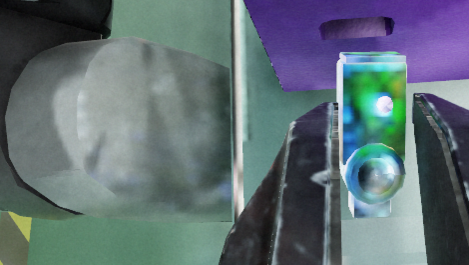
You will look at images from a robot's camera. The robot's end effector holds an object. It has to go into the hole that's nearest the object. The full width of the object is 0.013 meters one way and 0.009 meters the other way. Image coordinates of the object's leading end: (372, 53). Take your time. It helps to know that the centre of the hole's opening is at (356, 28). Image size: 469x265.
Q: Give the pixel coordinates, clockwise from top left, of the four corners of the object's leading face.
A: (337, 52), (397, 51), (408, 55), (343, 56)

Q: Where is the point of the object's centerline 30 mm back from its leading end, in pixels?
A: (371, 201)

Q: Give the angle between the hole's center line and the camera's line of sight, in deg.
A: 69 degrees

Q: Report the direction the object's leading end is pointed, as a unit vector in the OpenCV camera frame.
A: [0.00, -1.00, -0.10]

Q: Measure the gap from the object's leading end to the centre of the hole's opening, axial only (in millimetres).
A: 4.0 mm

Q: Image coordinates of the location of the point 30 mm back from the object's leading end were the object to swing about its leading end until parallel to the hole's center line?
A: (387, 214)

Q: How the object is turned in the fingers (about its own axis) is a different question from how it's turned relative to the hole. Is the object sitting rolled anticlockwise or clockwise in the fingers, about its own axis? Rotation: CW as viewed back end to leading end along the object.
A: Clockwise

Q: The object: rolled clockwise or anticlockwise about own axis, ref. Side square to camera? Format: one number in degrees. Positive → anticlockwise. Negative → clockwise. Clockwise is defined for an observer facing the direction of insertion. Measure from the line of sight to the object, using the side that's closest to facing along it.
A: -12

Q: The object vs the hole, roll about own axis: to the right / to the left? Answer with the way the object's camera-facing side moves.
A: Right

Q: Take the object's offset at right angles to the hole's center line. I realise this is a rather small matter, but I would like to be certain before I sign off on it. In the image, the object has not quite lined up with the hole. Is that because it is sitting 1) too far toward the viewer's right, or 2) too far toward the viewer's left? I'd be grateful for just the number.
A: 1

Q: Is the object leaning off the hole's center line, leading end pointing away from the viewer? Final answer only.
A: No

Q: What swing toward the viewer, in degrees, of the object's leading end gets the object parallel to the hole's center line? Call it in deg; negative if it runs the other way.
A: -24

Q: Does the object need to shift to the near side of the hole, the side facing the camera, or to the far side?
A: near

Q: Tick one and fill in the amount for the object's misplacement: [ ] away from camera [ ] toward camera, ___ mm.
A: Away from camera, 4.1 mm
